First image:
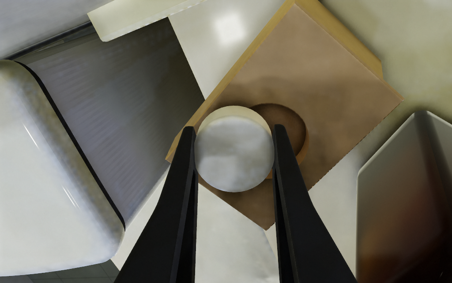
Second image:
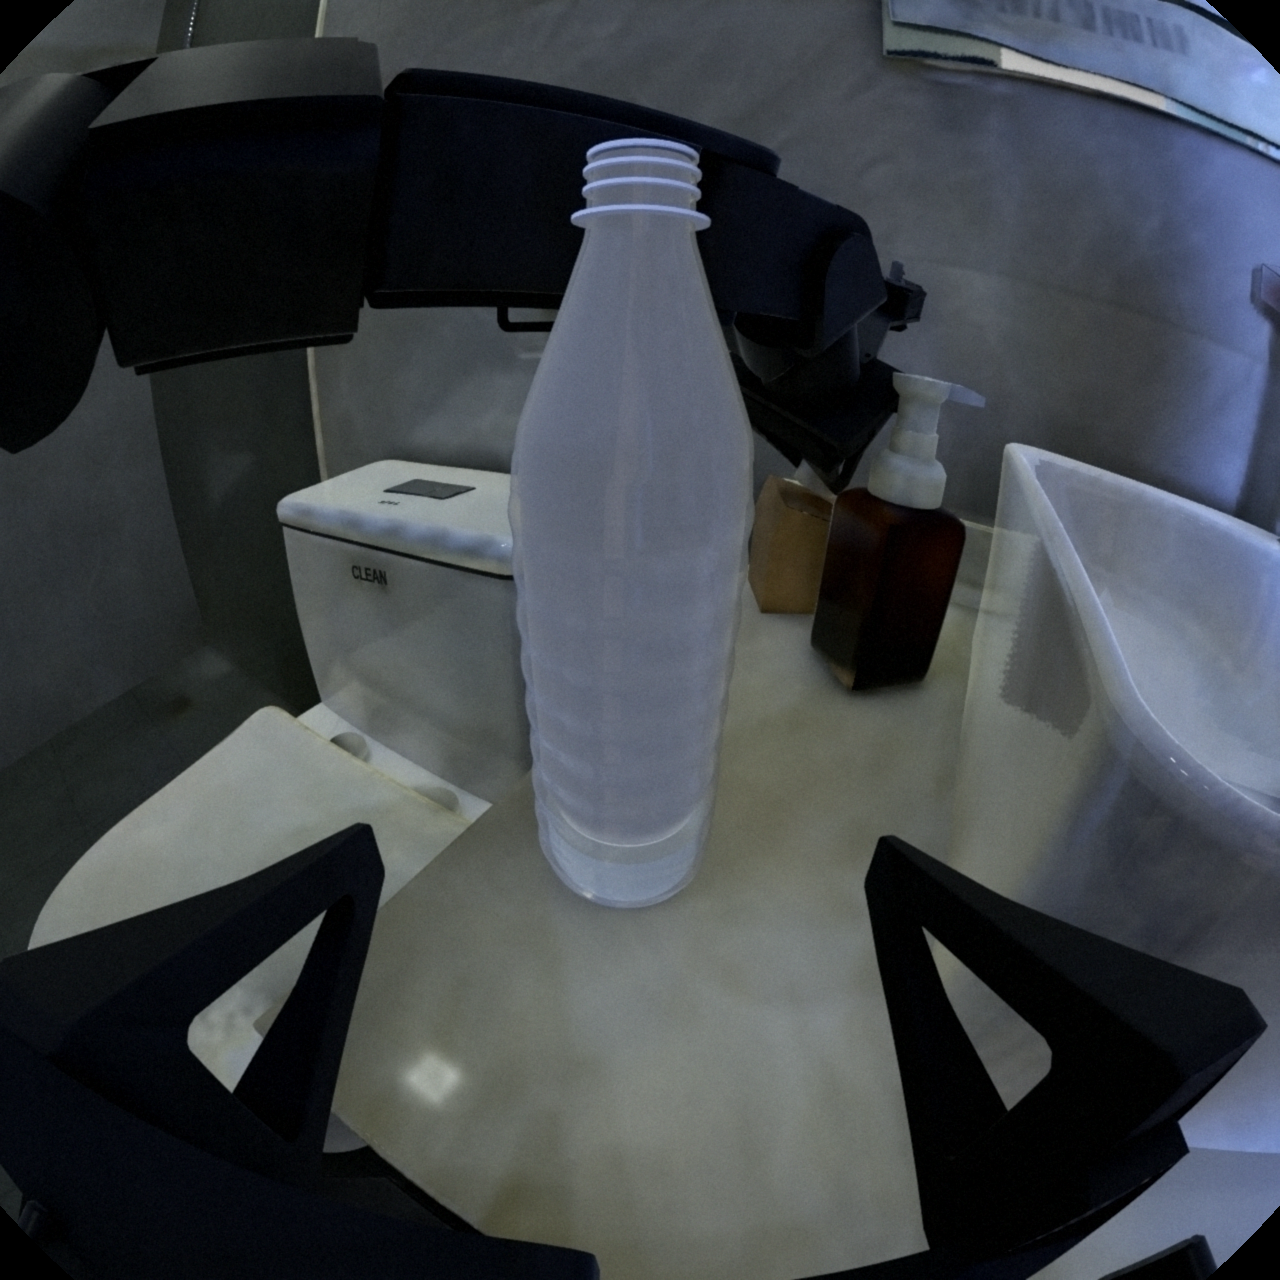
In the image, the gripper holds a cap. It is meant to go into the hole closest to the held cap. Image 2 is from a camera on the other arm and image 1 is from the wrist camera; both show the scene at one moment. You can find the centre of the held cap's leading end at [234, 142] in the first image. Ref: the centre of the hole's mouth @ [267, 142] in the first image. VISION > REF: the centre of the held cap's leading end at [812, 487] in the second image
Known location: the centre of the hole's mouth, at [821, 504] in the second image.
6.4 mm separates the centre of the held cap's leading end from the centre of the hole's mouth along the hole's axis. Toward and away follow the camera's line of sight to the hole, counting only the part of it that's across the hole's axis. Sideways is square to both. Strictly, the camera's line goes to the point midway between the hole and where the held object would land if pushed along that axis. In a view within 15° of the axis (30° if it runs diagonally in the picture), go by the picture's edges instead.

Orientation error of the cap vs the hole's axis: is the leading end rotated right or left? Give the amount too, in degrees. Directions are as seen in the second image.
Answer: left, 3 deg
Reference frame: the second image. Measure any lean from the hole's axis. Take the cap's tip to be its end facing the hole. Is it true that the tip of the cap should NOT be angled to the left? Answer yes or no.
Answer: yes
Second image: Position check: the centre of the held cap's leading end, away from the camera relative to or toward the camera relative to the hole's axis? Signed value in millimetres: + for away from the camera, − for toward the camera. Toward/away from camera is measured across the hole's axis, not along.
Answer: 9
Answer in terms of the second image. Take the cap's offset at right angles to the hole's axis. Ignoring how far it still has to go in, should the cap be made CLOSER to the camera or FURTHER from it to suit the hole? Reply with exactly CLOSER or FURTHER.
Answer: CLOSER
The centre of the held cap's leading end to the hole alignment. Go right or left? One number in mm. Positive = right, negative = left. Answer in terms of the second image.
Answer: 11
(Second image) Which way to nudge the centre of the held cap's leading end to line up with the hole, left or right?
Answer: right
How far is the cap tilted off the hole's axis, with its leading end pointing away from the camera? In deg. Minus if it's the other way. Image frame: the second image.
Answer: -4
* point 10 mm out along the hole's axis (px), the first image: [268, 152]
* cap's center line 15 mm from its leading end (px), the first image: [233, 156]
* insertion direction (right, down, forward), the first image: [0.05, -0.39, 0.92]
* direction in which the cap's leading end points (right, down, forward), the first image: [0.04, -0.31, 0.95]
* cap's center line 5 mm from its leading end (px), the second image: [816, 480]
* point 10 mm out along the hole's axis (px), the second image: [828, 492]
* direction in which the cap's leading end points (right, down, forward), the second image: [-0.37, 0.77, 0.52]
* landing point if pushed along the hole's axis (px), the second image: [809, 494]
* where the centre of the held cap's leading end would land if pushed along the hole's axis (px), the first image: [234, 136]
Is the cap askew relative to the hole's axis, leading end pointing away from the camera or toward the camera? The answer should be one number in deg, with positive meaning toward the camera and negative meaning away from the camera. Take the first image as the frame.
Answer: -5
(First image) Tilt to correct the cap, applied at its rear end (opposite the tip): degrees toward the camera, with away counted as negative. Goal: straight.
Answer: -5°
